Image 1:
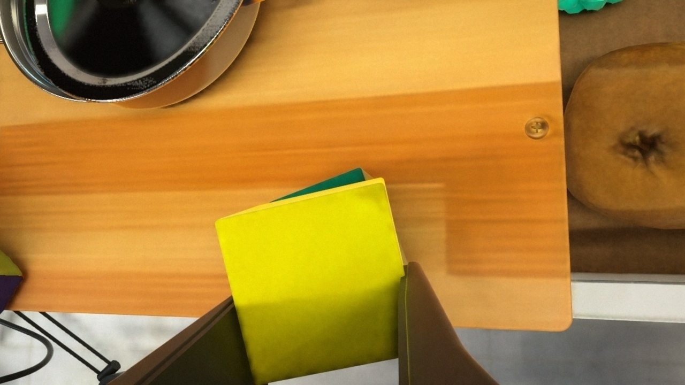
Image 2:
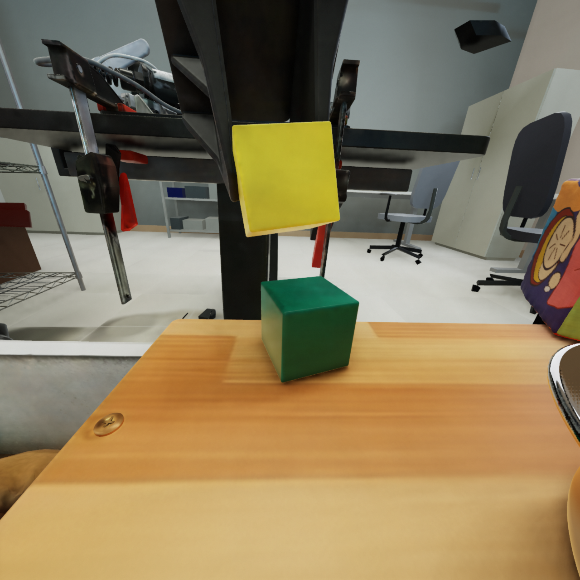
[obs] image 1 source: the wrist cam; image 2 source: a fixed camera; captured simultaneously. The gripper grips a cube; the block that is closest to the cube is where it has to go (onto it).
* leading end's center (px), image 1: (334, 254)
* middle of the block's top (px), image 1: (327, 233)
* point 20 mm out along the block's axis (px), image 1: (303, 229)
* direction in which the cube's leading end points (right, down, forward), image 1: [0.08, -0.06, 0.99]
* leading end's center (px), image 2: (287, 230)
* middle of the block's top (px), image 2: (306, 290)
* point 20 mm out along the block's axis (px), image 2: (310, 238)
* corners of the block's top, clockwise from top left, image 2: (260, 280), (322, 275), (361, 302), (282, 312)
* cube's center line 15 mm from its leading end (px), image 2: (281, 187)
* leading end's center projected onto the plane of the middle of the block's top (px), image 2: (285, 284)
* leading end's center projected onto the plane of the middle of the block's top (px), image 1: (356, 254)
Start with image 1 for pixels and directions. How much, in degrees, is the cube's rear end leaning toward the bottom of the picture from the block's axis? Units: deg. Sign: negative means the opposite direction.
10
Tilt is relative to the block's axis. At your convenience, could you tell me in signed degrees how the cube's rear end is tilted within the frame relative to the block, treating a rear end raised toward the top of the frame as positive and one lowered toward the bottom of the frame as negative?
-10°
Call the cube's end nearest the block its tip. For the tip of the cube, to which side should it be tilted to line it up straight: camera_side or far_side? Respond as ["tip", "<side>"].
["tip", "camera_side"]
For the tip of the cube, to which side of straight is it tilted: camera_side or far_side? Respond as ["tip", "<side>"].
["tip", "far_side"]
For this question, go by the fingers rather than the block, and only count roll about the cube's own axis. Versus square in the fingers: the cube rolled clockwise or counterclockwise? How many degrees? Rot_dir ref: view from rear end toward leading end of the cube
1 degree counterclockwise
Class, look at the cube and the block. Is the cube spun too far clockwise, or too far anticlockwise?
clockwise
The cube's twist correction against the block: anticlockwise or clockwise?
The twist correction is anticlockwise.
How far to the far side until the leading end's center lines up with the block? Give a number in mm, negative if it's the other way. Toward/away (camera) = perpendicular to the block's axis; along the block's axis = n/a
8.6
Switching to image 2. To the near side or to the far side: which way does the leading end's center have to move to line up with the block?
near side
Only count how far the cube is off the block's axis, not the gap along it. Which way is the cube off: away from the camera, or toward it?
away
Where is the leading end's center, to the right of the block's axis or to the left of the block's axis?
left
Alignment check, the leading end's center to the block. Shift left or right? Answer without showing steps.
right
